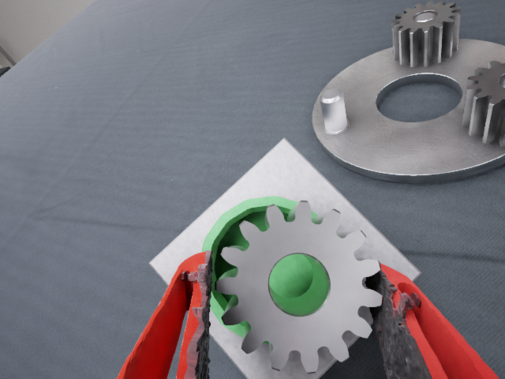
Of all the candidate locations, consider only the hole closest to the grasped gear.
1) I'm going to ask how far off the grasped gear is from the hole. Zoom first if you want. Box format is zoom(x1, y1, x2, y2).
zoom(170, 99, 450, 379)
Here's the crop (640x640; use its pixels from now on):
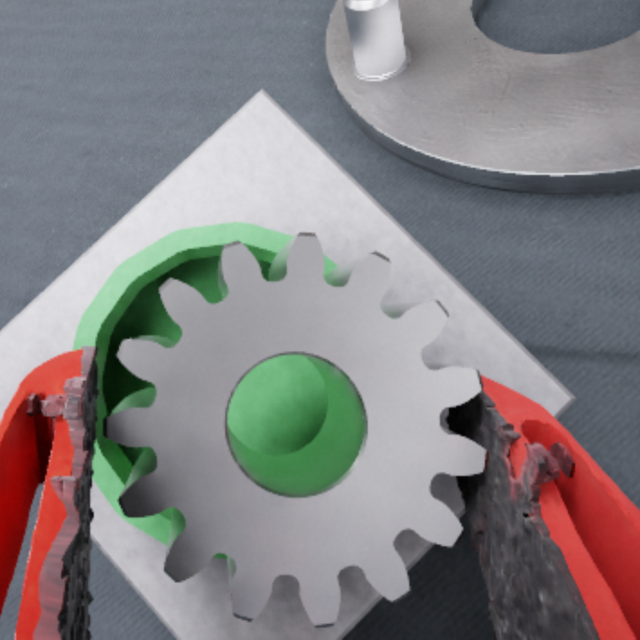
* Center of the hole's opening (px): [229, 385]
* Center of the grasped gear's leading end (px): [274, 400]
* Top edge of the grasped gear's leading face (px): [272, 251]
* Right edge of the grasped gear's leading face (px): [424, 400]
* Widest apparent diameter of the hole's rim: 293 px
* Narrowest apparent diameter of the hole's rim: 283 px
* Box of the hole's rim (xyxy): [87, 244, 372, 536]
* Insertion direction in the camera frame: [0.04, 0.17, 0.98]
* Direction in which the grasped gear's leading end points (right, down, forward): [0.02, 0.15, 0.99]
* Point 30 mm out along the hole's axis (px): [232, 398]
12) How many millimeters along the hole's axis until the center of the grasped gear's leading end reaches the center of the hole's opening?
Hard to tell when looking along the axis: roughly 2 to 15 mm. A look from the side would help.
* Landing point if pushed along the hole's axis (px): [271, 396]
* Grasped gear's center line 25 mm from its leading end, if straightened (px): [289, 416]
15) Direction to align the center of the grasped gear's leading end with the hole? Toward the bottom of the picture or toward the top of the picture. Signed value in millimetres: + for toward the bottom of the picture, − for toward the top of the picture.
-1.7
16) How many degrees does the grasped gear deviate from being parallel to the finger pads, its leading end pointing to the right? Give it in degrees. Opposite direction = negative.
0
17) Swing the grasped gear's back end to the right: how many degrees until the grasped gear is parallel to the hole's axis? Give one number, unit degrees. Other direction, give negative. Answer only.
-1
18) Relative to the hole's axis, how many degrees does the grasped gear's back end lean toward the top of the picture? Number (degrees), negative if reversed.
-2
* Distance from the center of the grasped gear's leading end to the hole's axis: 6.5 mm
